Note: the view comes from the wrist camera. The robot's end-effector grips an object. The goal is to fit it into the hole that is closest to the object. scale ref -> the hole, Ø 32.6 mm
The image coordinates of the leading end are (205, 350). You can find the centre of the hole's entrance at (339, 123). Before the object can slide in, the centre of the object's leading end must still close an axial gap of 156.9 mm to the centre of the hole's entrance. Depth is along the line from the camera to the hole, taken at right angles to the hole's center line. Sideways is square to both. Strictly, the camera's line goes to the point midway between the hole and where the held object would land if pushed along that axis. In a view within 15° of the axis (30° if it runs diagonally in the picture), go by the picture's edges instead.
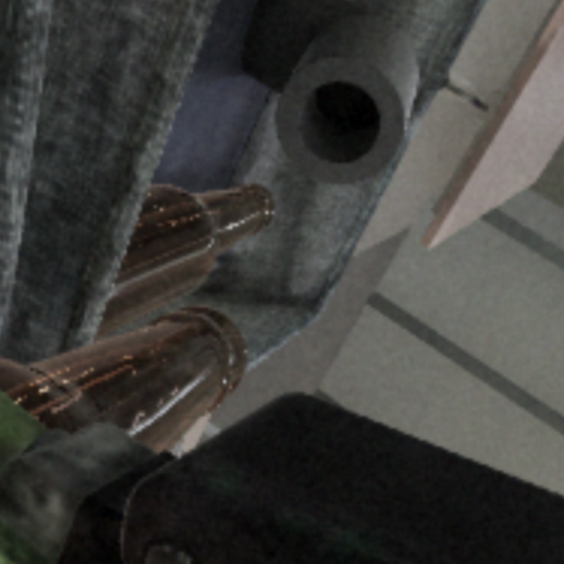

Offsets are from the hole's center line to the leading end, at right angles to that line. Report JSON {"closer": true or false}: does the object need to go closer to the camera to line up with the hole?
{"closer": true}
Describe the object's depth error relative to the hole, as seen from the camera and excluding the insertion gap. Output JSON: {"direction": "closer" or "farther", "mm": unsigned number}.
{"direction": "farther", "mm": 6.1}
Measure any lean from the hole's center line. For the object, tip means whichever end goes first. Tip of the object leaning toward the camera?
No
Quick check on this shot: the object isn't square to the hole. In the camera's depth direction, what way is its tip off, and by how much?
Away from the camera, 12°
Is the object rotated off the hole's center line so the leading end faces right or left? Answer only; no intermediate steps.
right
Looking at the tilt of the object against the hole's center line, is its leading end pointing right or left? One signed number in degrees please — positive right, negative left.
15
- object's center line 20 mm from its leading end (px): (169, 374)
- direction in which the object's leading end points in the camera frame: [0.40, -0.35, 0.85]
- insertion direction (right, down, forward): [0.25, -0.62, 0.74]
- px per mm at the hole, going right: 2.5
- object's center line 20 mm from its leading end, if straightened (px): (182, 397)
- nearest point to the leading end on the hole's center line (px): (242, 348)
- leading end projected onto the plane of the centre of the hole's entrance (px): (313, 128)
